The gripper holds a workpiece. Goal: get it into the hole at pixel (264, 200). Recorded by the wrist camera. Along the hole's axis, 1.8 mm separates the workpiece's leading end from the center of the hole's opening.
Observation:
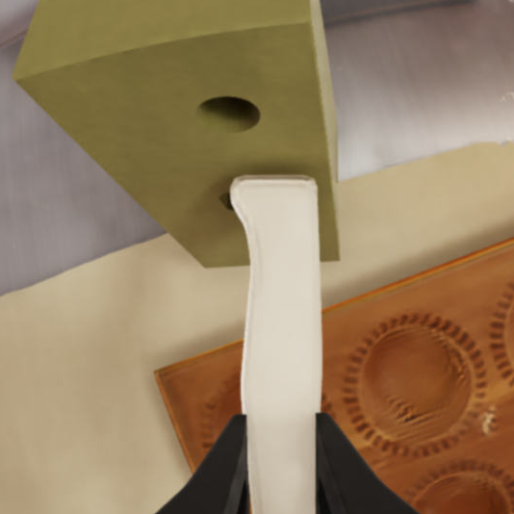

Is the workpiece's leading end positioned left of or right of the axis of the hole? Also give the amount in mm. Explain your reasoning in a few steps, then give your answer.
Leading end at (274, 178), hole at (264, 200)
Gap along the axis ≈ 1.8 mm
Pushed straight in, it lands at (274, 172)
Its miss has a component of 10.3 px right
Scale that way ≈ 3.84 px/mm
Offset = 10.3 / 3.84 = 2.7 mm
Answer: 2.7 mm right

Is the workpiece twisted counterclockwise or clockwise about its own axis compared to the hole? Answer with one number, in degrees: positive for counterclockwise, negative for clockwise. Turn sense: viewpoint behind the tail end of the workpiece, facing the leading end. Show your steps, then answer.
Across its leading end, its midline runs from (234, 179) to (315, 179)
Matched to the hole, that would run from (235, 181) to (315, 177)
So it's rolled about 10° clockwise
Answer: -10

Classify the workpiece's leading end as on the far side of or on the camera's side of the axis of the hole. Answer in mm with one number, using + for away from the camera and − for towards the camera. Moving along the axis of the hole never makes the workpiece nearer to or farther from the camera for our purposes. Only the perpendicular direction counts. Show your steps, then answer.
Leading end at (274, 178), hole at (264, 200)
Gap along the axis ≈ 1.8 mm
Pushed straight in, it lands at (274, 172)
Its miss has a component of 27.5 px towards the camera
Scale that way ≈ 1.69 px/mm
Offset = 27.5 / 1.69 = 16.3 mm
Answer: -16.3

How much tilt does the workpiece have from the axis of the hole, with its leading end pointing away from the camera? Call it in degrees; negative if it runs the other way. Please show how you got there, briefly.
If it were straight, the workpiece would be seen about 63° from end-on
It's seen about 70° from end-on
Its tail end leans 70 - 63 = 7° away from the camera, so its leading end points towards the camera
Answer: -7

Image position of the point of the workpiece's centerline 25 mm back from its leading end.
(275, 280)

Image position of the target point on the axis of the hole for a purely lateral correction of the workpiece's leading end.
(264, 206)
